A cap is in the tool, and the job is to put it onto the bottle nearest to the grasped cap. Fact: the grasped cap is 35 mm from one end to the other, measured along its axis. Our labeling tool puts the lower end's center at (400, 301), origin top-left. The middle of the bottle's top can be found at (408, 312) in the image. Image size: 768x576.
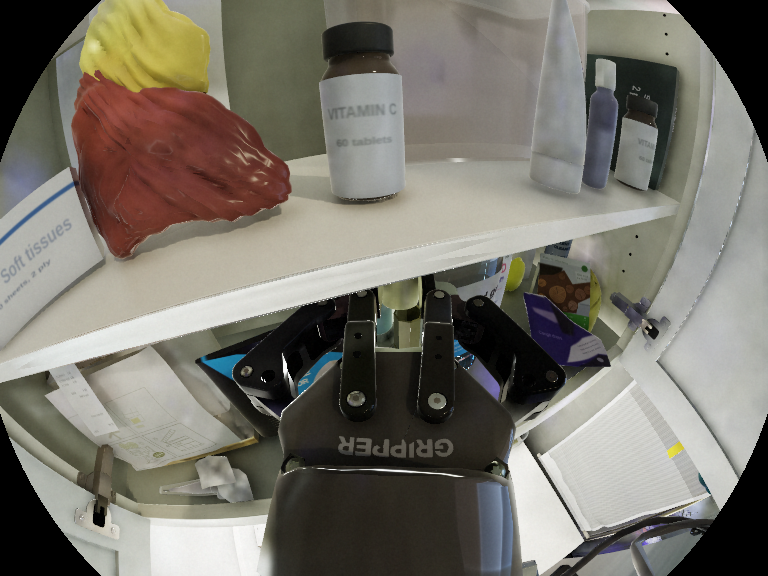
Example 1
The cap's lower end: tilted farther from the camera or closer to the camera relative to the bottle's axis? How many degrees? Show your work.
If it were straight, the cap would be seen about 50° from end-on
It's seen about 62° from end-on
Its upper end leans 62 - 50 = 12° farther from the camera, so its lower end points closer to the camera
Final answer: closer, 12°
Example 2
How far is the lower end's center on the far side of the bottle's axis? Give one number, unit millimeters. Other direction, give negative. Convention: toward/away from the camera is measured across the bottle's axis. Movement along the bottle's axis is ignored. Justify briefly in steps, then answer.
Lower end at (400, 301), bottle at (408, 312)
Gap along the axis ≈ 8.2 mm
Pushed straight on, it lands at (400, 310)
Its miss has a component of 1.9 px farther from the camera
Scale that way ≈ 0.97 px/mm
Offset = 1.9 / 0.97 = 2.0 mm
Final answer: 2.0
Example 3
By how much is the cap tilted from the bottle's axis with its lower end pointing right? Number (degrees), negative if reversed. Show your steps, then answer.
Lower end at (400, 301)
10 mm back along its center line: (400, 288)
If it were straight, that would be at (399, 289)
The difference has a component of 0.4 px right
At about 1.53 px/mm, that's 0.4 / 1.53 = 0.3 mm
Its upper end leans asin(0.3 / 10) = 2° that way, so its lower end points left
Final answer: -2
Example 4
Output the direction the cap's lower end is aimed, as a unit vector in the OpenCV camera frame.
[0.01, 0.90, 0.43]
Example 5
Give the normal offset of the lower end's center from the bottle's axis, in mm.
6.0 mm
